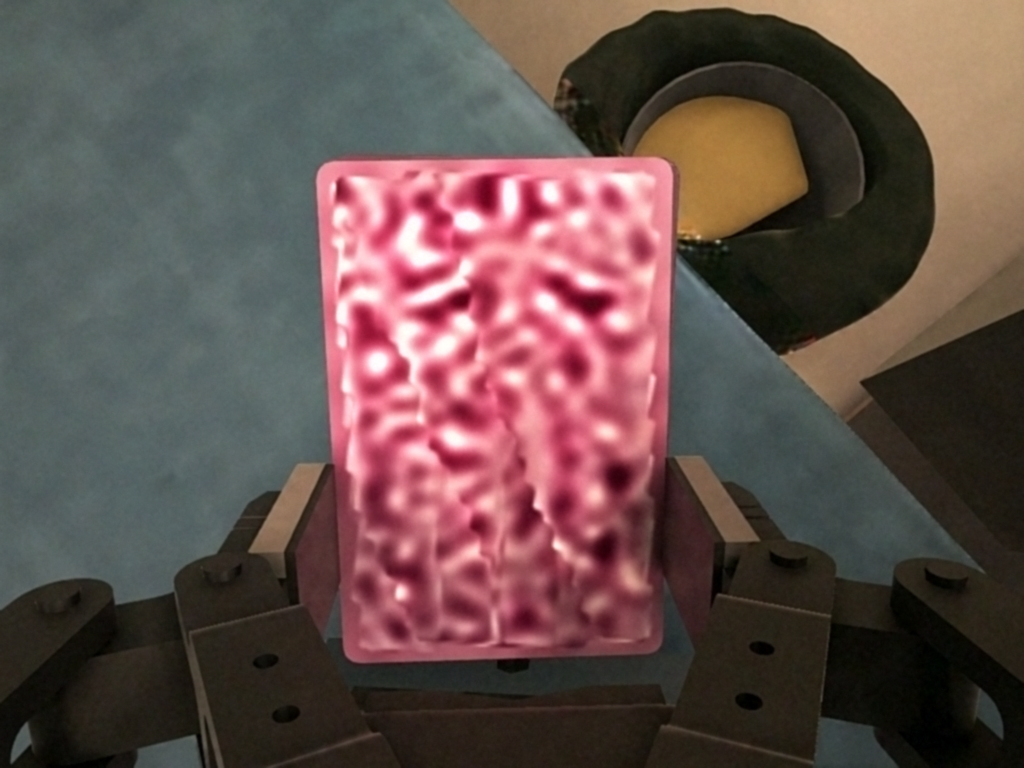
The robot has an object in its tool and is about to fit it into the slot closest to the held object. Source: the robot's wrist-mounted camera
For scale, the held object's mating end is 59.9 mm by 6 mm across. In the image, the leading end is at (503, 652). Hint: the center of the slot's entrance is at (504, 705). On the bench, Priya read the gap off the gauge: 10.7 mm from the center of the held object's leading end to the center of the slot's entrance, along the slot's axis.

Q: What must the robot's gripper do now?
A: Twist the object 8° clockwise, as seen from its rear end. Then push it straight in.

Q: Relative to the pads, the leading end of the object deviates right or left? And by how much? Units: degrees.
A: 1° left

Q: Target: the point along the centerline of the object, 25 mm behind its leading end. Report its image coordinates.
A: (502, 527)

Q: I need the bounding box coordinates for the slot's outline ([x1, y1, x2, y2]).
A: [340, 685, 670, 726]

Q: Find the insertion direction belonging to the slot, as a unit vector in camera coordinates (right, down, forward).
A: [0.01, 0.98, 0.20]

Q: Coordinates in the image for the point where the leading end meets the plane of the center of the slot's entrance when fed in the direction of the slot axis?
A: (503, 703)

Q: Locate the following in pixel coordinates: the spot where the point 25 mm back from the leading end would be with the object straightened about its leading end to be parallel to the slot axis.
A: (502, 527)
